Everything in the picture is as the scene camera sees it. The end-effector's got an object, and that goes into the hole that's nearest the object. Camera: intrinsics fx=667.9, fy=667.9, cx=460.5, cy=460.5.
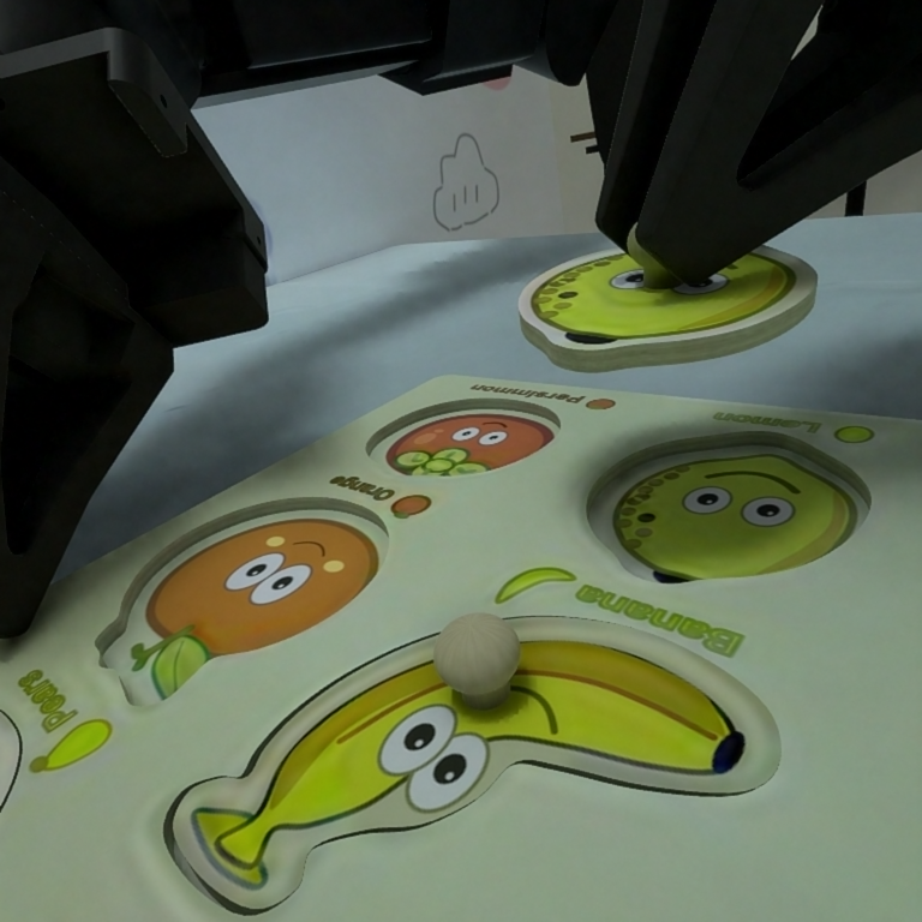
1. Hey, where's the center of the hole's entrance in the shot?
(718, 495)
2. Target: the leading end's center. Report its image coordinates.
(659, 303)
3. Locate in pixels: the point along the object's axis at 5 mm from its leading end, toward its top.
(659, 276)
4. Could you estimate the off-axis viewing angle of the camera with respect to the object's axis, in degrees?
70 degrees
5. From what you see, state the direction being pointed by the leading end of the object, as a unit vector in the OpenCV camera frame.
[0.15, 0.84, 0.52]
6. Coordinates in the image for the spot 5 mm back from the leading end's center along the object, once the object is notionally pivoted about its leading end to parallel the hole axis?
(657, 275)
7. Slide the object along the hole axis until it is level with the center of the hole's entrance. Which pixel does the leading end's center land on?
(672, 486)
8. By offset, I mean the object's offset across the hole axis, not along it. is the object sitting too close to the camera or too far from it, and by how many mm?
too far from the camera, 4.2 mm
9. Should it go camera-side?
Yes.
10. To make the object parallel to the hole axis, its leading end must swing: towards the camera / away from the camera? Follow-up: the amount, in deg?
towards, 5 degrees
